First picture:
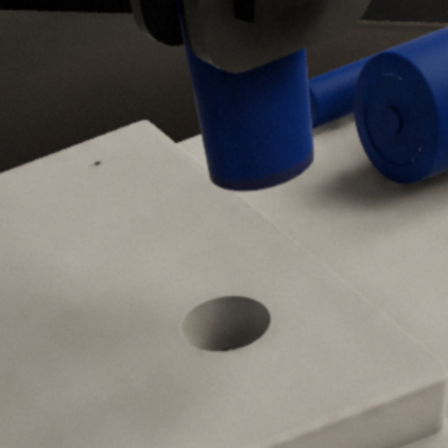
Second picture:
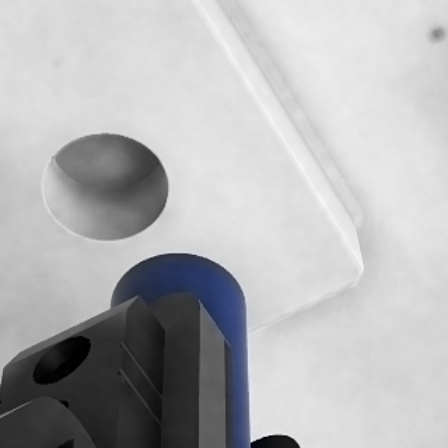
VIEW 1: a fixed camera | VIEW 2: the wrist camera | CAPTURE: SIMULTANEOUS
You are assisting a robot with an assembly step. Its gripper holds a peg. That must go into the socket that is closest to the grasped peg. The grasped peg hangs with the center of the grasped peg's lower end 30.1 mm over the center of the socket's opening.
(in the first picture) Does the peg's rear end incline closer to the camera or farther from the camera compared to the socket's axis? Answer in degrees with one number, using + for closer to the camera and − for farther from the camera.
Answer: 0
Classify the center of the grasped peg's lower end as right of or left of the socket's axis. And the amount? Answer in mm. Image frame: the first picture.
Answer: 9.6 mm right
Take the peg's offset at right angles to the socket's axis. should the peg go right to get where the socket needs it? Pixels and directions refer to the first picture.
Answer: no
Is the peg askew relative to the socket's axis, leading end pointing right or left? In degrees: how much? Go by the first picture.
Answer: 2 degrees right
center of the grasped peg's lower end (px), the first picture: [260, 167]
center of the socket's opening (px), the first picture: [224, 322]
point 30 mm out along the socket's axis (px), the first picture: [200, 181]
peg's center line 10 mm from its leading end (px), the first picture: [252, 107]
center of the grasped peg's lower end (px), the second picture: [178, 307]
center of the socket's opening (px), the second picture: [105, 188]
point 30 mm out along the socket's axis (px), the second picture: [98, 318]
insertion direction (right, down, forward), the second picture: [-0.04, -0.52, 0.85]
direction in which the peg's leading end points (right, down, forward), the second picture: [-0.01, -0.52, 0.85]
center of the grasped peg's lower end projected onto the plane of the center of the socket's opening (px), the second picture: [175, 178]
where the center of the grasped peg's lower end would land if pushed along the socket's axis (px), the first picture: [276, 314]
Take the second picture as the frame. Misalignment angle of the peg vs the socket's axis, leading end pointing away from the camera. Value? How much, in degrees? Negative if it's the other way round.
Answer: 0
